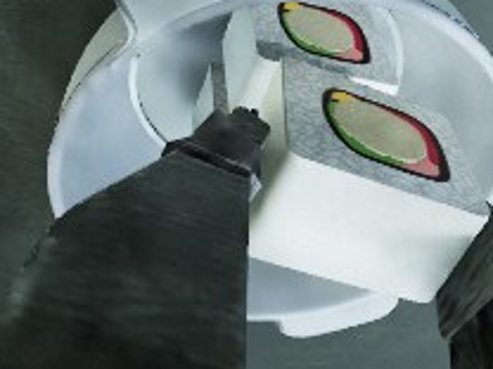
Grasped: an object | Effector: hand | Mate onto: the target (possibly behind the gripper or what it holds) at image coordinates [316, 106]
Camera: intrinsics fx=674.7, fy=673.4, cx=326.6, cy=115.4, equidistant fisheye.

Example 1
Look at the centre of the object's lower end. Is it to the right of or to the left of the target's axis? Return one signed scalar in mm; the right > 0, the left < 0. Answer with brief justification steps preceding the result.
Leading end at (321, 127), target at (316, 106)
Gap along the axis ≈ 7.2 mm
Pushed straight on, it lands at (315, 106)
Its miss has a component of 0.5 px to the left
Scale that way ≈ 4.12 px/mm
Offset = 0.5 / 4.12 = 0.1 mm
=> -0.1
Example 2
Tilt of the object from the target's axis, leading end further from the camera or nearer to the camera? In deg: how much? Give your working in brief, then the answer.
If it were straight, the object would be seen about 45° from end-on
It's seen about 30° from end-on
Its tail end leans 45 - 30 = 15° nearer to the camera, so its leading end points further from the camera
=> Further, 15°
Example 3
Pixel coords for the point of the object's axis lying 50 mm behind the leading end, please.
(343, 269)
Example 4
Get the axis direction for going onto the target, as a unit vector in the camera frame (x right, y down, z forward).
[-0.18, -0.67, 0.72]
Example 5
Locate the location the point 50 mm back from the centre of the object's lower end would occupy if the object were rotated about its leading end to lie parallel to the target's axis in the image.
(368, 308)
